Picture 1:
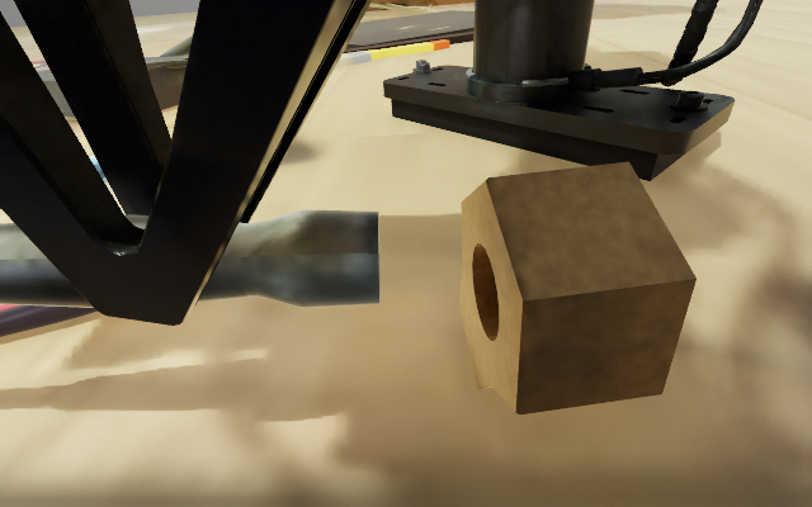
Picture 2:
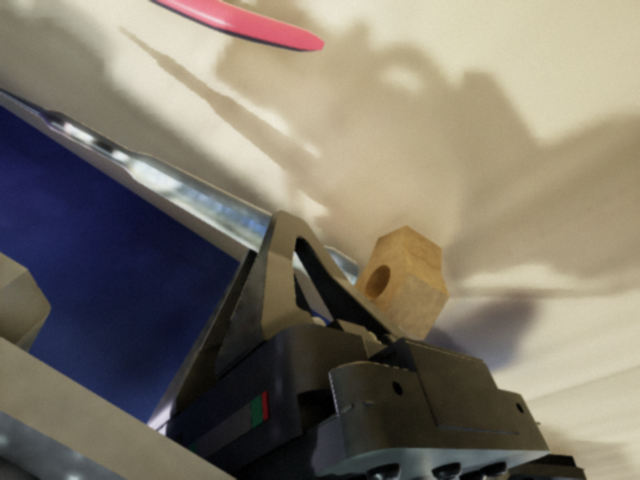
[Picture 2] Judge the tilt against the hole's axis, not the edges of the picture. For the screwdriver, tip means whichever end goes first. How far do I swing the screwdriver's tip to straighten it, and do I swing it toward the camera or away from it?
6°, toward the camera
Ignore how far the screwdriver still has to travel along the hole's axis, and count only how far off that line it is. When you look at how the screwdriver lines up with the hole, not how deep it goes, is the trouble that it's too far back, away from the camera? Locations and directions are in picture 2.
No
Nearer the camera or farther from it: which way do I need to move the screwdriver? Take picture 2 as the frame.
Farther from it.
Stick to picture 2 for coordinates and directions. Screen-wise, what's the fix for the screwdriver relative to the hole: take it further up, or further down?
Take it further up on the screen.
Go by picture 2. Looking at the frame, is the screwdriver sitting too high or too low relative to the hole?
Too low
